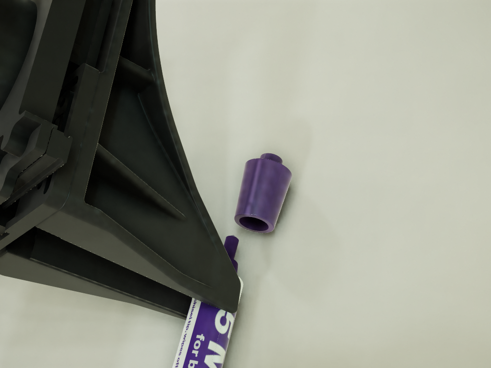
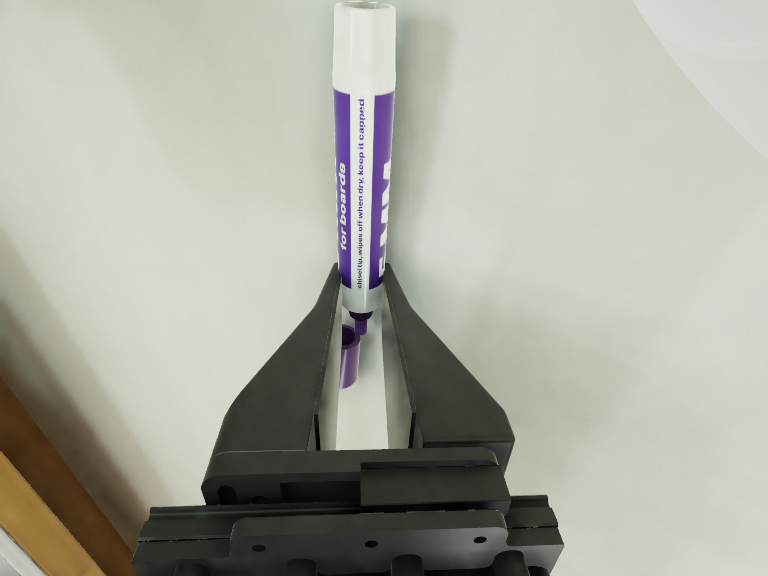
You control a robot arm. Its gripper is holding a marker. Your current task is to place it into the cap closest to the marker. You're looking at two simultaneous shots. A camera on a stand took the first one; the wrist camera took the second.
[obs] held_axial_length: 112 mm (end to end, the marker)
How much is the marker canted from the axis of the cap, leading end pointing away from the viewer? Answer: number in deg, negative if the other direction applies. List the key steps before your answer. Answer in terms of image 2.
If it were straight, the marker would be seen about 48° from end-on
It's seen about 44° from end-on
Its back end leans 48 - 44 = 4° toward the viewer, so its leading end points away from the viewer
Answer: 4

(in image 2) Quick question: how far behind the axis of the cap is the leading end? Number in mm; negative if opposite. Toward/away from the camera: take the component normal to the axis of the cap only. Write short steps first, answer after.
Image 2: leading end at (360,334), cap at (342,335)
Image 1: leading end at (233,234), cap at (253,223)
Let g be the gap along the axis, d the offset away from image 2's camera, and s the offset to the right in image 2
s ≈ 7.3 mm
In image 2 it looks 1.6 mm out along the axis: 0.73 g + 0.68 d - 0.02 s = 1.6
In image 1 it looks -6.2 mm across the axis (right is positive): 0.81 d - 0.59 s = -6.2
Solving: g = 4.6 mm, d = -2.3 mm
Answer: -2.3

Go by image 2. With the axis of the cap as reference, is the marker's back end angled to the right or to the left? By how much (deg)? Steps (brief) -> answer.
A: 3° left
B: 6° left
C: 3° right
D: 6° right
Leading end at (360,334)
50 mm back along its center line: (362,228)
If it were straight, that would be at (379,225)
The difference has a component of 16.7 px to the left
At about 2.99 px/mm, that's 16.7 / 2.99 = 5.6 mm
Its back end leans asin(5.6 / 50) = 6° that way, so its leading end points to the right
Answer: B

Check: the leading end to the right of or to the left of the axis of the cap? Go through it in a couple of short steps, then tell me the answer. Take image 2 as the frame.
Leading end at (360,334), cap at (342,335)
Gap along the axis ≈ 4.5 mm
Pushed straight in, it lands at (359,342)
Its miss has a component of 17.8 px to the right
Scale that way ≈ 2.42 px/mm
Offset = 17.8 / 2.42 = 7.4 mm
Answer: Right
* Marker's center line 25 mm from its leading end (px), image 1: (217,293)
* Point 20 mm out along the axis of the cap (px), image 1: (240,273)
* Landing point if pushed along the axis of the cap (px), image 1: (236,224)

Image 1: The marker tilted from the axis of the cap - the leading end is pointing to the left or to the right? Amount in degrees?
0°
